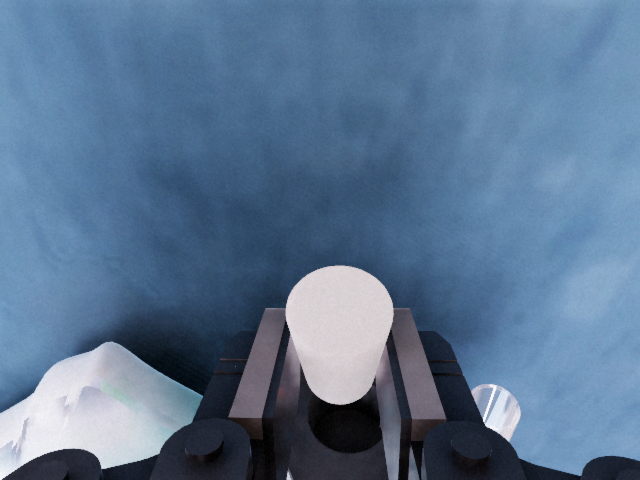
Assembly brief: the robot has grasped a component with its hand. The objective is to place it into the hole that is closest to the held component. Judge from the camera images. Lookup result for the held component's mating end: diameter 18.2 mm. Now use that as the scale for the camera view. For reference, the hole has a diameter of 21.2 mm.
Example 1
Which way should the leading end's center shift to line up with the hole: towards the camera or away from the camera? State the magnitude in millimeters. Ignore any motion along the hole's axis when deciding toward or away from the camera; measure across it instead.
2 mm away
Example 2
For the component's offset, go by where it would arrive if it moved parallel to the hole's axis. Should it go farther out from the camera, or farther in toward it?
Farther out from the camera, 2 mm.
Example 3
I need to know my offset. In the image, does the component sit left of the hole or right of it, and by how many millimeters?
Left of it, 2 mm
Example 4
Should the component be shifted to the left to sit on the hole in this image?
No
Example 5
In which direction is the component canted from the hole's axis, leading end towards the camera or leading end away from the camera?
away
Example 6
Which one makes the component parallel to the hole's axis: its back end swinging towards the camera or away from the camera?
away
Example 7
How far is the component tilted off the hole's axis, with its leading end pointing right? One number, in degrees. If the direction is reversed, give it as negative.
0
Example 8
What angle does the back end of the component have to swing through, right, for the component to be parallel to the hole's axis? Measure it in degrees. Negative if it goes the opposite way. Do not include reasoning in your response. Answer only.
0
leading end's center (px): [339, 371]
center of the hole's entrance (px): [348, 412]
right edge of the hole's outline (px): [389, 413]
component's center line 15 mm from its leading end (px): [339, 339]
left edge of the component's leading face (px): [304, 370]
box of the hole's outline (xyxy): [307, 377, 389, 453]
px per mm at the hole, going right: 3.9
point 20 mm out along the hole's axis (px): [348, 366]
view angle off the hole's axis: 30 deg
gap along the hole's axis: 20 mm
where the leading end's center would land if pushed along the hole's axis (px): [340, 418]
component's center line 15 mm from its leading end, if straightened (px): [339, 328]
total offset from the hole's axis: 3 mm
